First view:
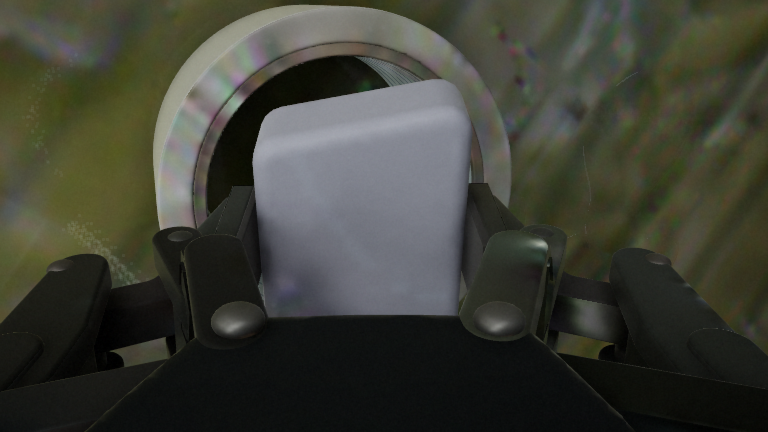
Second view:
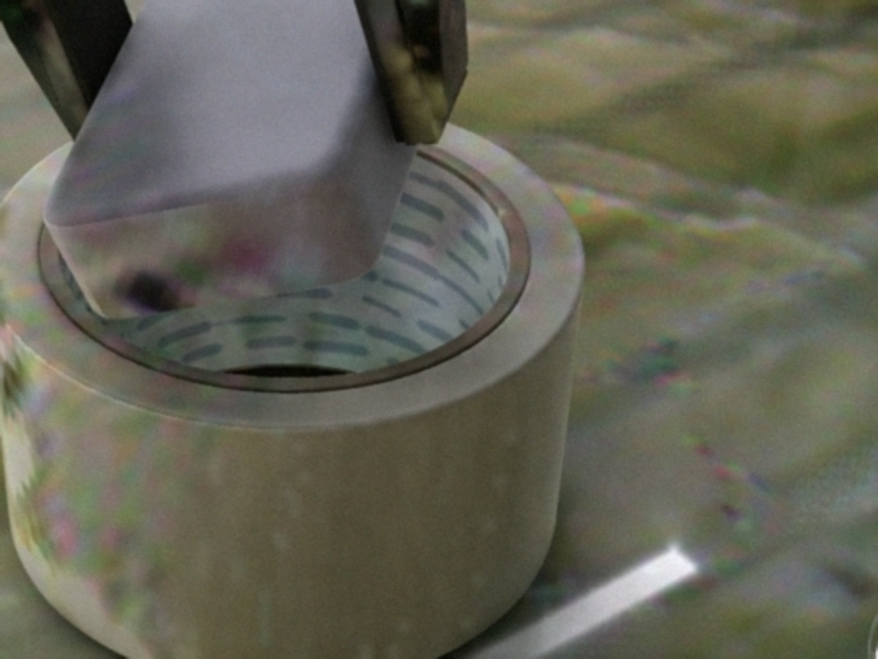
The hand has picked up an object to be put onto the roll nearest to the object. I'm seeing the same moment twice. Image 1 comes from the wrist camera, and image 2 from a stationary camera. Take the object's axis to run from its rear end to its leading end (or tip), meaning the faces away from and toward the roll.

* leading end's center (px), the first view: (362, 211)
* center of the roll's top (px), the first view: (347, 194)
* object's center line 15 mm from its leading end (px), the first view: (362, 242)
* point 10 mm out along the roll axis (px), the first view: (356, 203)
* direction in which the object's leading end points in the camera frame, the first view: [-0.03, -0.49, 0.87]
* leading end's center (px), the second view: (287, 162)
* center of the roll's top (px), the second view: (287, 239)
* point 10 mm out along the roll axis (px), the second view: (288, 188)
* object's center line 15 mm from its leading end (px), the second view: (257, 91)
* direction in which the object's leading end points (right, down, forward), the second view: [0.26, 0.67, 0.69]
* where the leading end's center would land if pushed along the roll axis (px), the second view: (286, 241)
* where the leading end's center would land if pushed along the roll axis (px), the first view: (347, 197)

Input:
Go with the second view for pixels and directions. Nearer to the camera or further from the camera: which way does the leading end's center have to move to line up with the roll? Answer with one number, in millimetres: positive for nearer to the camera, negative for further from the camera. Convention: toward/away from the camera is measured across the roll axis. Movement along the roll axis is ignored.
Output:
-0.6

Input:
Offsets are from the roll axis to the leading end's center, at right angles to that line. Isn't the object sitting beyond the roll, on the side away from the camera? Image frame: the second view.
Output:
No

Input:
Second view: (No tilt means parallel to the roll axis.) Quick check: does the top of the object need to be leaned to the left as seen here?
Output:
No.

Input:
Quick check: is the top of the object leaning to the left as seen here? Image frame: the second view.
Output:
Yes.

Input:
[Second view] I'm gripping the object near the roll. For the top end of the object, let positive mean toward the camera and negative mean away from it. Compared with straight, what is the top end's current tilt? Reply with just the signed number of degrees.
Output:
8

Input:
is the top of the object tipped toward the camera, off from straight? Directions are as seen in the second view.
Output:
yes

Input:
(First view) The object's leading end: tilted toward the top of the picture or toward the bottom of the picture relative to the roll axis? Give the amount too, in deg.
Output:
13° up

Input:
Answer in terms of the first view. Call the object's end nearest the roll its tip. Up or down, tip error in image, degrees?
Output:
Up 13°

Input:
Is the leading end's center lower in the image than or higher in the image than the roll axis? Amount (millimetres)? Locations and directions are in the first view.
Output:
0.6 mm lower

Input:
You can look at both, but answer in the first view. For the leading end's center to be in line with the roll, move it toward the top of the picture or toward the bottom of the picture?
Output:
up
